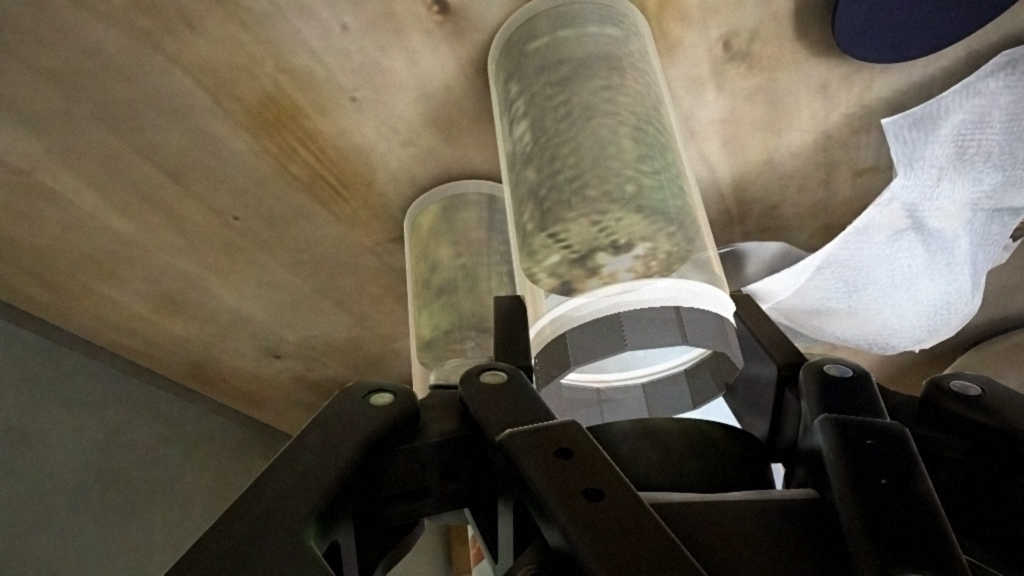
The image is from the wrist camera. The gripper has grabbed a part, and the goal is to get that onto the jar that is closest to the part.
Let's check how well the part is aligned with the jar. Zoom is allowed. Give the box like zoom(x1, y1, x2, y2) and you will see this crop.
zoom(460, 106, 930, 576)
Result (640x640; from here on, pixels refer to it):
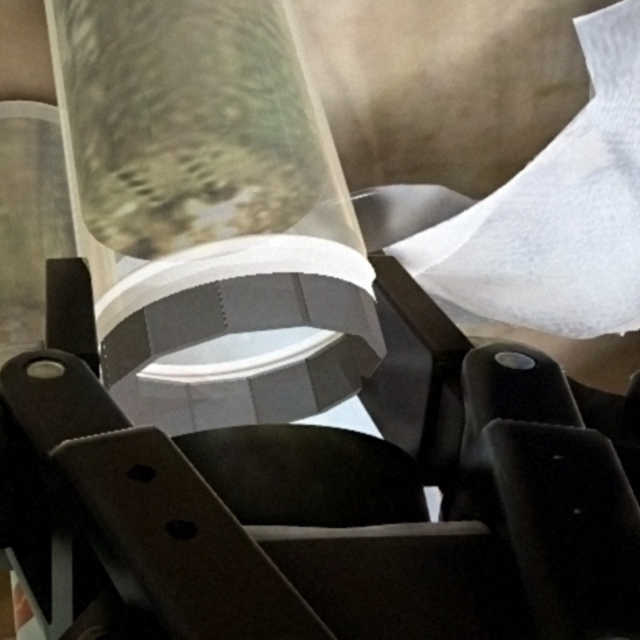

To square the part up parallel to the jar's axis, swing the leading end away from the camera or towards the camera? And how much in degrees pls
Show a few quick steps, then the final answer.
Leading end at (244, 496)
10 mm back along its center line: (252, 563)
If it were straight, that would be at (258, 564)
The difference has a component of 1.4 px towards the camera
At about 1.52 px/mm, that's 1.4 / 1.52 = 0.9 mm
Its tail end leans asin(0.9 / 10) = 5° that way, so its leading end points away from the camera
Final answer: Towards, 5 deg

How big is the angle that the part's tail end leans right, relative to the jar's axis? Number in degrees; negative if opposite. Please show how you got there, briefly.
Leading end at (244, 496)
10 mm back along its center line: (252, 563)
If it were straight, that would be at (258, 564)
The difference has a component of 5.7 px left
At about 7.06 px/mm, that's 5.7 / 7.06 = 0.8 mm
Its tail end leans asin(0.8 / 10) = 5° that way, so its leading end points right
Final answer: -5

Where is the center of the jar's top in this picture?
(245, 388)

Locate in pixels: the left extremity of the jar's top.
(107, 416)

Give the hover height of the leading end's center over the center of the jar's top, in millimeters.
16.5 mm

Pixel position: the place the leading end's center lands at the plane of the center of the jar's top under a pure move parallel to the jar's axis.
(221, 392)

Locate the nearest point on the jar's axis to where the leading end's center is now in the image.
(269, 491)
